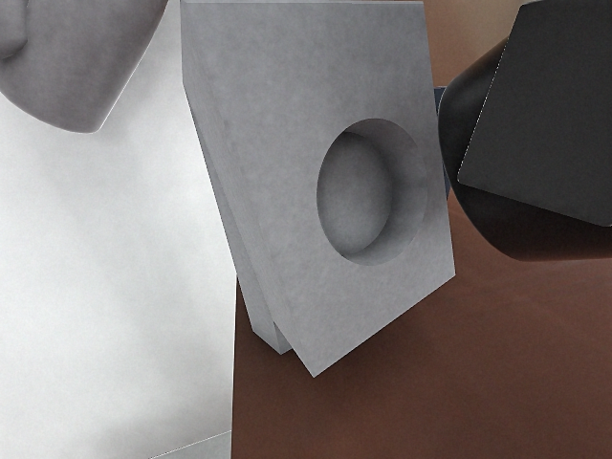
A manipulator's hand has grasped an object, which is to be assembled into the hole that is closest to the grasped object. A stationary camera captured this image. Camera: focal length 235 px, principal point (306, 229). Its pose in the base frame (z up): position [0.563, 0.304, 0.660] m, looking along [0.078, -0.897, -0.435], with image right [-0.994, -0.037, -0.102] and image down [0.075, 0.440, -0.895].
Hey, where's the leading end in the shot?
(503, 164)

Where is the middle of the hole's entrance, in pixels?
(379, 195)

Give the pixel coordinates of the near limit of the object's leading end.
(441, 164)

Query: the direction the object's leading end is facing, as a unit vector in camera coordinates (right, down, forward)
[-0.41, 0.19, 0.89]

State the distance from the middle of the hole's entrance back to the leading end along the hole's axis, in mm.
27.2

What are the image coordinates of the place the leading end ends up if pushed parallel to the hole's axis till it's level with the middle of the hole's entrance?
(403, 174)

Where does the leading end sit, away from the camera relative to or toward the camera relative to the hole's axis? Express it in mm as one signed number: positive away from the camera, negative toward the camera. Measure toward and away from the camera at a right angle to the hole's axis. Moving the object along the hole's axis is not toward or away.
+10.1

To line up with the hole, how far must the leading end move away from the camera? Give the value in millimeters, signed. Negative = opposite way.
-10.1

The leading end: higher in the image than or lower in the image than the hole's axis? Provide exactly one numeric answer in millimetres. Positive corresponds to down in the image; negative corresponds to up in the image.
-6.1

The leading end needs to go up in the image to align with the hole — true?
no

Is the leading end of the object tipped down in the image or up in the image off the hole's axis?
down

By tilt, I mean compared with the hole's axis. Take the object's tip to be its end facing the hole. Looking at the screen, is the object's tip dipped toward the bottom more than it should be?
Yes

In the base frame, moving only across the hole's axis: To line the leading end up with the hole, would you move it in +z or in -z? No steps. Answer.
-z

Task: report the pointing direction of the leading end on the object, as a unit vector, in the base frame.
[0.49, -0.70, -0.52]

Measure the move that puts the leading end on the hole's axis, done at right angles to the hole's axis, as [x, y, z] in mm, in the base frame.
[8.9, 6.6, -4.1]
